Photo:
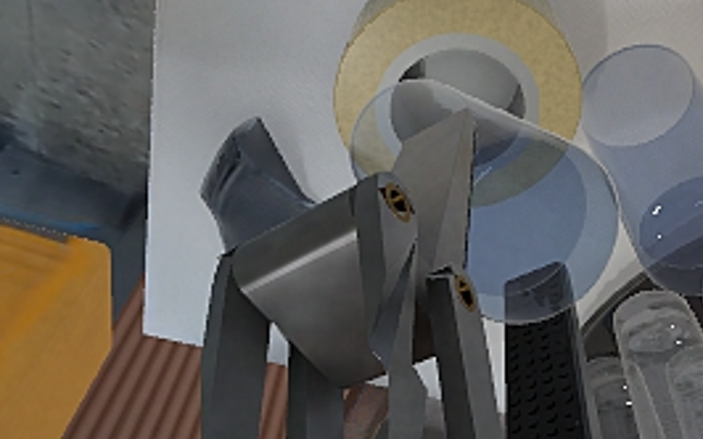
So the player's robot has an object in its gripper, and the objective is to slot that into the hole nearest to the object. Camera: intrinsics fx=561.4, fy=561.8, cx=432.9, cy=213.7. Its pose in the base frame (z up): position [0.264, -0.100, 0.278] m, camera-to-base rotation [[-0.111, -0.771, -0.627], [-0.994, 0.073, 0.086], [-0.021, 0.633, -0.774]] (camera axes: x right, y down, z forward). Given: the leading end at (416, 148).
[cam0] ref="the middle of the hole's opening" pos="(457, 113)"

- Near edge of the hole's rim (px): (460, 48)
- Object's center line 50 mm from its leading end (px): (451, 174)
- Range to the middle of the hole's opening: 27.1 cm
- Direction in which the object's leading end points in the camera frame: [-0.29, -0.31, 0.91]
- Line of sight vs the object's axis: 19 degrees
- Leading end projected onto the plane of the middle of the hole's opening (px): (418, 128)

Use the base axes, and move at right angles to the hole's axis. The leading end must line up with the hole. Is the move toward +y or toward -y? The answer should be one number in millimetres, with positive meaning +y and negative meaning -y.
-19.4

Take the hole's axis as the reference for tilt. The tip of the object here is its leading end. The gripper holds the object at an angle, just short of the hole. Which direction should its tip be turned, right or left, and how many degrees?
Right, 18 degrees

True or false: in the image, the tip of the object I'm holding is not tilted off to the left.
False

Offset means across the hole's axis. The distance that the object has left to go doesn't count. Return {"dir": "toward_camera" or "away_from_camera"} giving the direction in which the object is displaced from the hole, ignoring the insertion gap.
{"dir": "away_from_camera"}

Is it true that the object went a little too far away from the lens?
Yes

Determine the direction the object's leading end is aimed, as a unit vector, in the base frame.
[-0.30, 0.35, -0.89]

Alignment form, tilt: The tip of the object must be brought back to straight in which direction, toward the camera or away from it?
The tip must be brought back 21° toward the camera.

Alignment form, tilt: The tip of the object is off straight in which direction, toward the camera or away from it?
The tip is off straight by 21° away from the camera.

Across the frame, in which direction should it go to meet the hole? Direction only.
right
